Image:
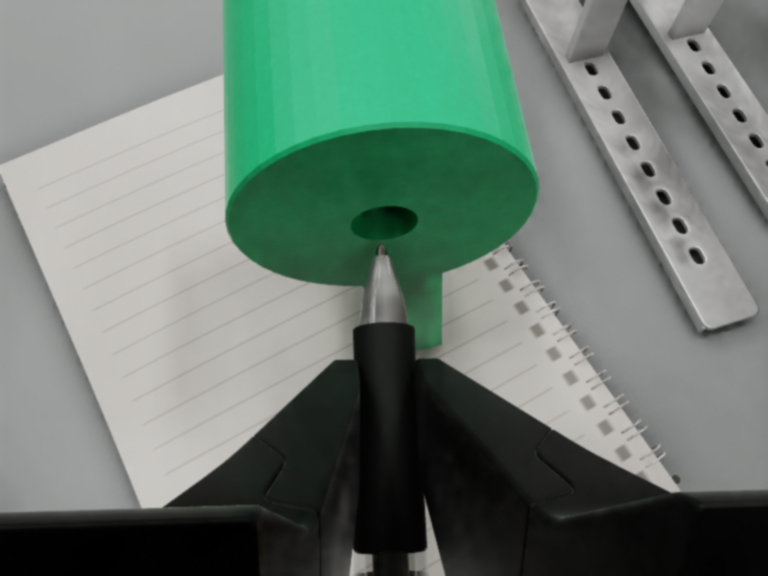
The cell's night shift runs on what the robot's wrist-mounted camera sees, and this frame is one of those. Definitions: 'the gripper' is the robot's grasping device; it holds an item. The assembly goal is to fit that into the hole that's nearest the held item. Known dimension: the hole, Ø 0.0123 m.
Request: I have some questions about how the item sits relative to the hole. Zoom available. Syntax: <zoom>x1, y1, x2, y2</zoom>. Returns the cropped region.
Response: <zoom>210, 130, 500, 420</zoom>
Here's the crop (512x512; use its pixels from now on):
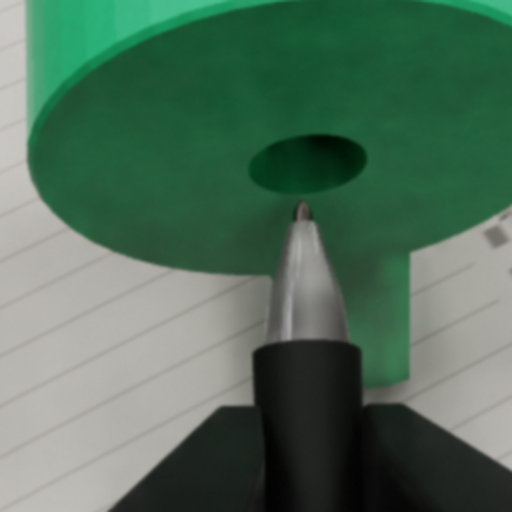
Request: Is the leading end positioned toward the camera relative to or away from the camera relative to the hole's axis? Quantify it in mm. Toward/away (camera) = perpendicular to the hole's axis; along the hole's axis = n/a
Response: Away, 5.3 mm
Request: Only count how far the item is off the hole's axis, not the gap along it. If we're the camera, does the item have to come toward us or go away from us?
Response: toward us
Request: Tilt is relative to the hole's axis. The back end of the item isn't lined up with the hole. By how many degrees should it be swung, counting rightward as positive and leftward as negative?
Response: +4.9°
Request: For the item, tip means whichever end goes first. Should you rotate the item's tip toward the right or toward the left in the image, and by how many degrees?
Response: Toward the left, 4.9°
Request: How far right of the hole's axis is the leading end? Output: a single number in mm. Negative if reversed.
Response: -1.0
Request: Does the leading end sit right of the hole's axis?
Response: No
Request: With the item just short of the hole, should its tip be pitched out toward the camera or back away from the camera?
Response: Back away from the camera
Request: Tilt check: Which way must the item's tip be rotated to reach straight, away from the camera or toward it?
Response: The tip must be rotated 4.7° away from the camera.
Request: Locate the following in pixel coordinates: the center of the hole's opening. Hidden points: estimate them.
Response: [307, 165]
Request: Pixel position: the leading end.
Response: [302, 200]
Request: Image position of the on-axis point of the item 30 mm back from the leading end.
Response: [310, 484]
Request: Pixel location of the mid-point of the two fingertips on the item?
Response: [299, 456]
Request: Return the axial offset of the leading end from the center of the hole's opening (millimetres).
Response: 1.1 mm
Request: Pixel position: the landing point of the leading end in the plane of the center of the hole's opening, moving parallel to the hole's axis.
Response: [301, 191]
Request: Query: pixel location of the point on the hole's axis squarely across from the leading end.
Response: [309, 175]
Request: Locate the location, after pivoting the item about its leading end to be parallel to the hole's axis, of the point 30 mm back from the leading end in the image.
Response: [336, 478]
